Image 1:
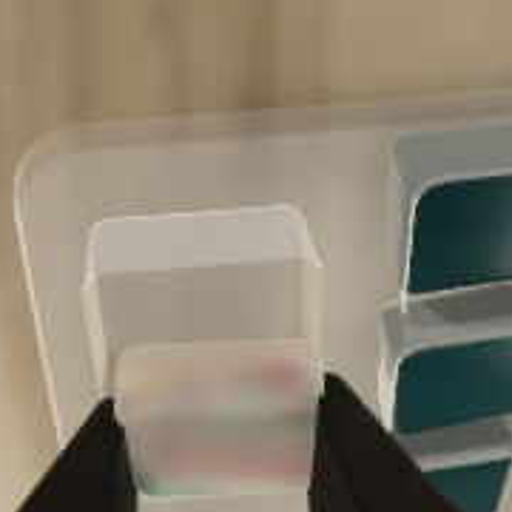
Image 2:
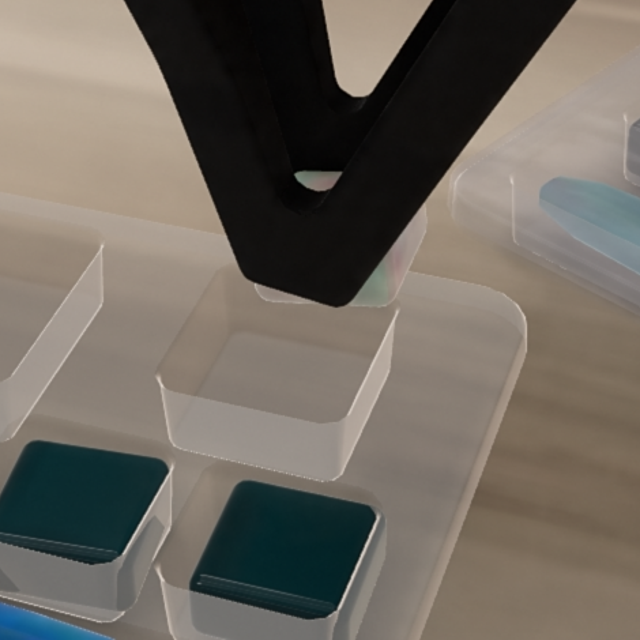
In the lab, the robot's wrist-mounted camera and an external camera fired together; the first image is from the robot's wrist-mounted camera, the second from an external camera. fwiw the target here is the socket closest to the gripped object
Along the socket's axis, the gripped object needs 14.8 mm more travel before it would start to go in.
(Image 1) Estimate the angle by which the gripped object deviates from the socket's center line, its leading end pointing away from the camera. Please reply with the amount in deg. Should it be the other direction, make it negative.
-8
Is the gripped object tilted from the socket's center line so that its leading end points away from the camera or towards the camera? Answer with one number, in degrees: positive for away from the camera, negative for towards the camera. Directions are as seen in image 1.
-8
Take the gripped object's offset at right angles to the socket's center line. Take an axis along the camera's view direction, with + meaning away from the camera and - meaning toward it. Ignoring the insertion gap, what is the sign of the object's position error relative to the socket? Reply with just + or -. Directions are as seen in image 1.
-
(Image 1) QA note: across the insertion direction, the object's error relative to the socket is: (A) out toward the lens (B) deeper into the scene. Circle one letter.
A
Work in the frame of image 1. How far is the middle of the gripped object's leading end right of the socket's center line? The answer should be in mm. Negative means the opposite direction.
1.2
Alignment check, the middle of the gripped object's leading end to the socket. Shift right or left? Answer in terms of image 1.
left
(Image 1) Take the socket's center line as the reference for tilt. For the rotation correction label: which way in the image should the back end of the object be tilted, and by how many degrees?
Right, 5°
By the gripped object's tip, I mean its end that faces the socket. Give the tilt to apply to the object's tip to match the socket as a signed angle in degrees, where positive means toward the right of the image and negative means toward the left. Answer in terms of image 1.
-5°
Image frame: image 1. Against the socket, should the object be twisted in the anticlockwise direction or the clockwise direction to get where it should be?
clockwise
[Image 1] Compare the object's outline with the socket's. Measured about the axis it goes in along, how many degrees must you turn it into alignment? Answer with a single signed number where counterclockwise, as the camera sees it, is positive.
-3 degrees
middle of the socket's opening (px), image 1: (207,348)
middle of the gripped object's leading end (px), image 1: (222,383)
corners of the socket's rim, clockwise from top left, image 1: (78,277), (326,257), (319,406), (101,425)
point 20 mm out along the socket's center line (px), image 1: (223,473)
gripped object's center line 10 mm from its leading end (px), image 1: (224,462)
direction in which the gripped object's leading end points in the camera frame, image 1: [-0.03, -0.58, 0.81]
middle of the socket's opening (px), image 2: (280,338)
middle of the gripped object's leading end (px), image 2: (344,269)
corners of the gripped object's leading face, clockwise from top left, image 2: (300,228), (430,233), (393,314), (254,307)
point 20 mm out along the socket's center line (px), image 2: (277,221)
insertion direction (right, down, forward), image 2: [0.03, 0.80, 0.60]
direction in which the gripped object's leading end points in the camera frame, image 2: [0.14, 0.86, 0.49]
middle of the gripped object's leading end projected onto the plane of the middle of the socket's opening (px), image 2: (344,355)
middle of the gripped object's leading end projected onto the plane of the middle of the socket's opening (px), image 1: (210,292)
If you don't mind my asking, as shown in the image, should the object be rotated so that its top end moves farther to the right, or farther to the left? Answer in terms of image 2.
Its top end should move 6° farther to the right.
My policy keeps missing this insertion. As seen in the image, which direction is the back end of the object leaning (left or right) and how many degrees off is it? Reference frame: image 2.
Left, 6 degrees
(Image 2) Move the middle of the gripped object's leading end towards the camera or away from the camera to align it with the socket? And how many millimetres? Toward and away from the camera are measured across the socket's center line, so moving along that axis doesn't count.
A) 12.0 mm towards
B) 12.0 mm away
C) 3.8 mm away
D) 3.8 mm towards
C
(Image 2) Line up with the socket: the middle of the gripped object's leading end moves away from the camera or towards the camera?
away
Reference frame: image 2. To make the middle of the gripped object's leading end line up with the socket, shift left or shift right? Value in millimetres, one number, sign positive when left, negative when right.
8.8
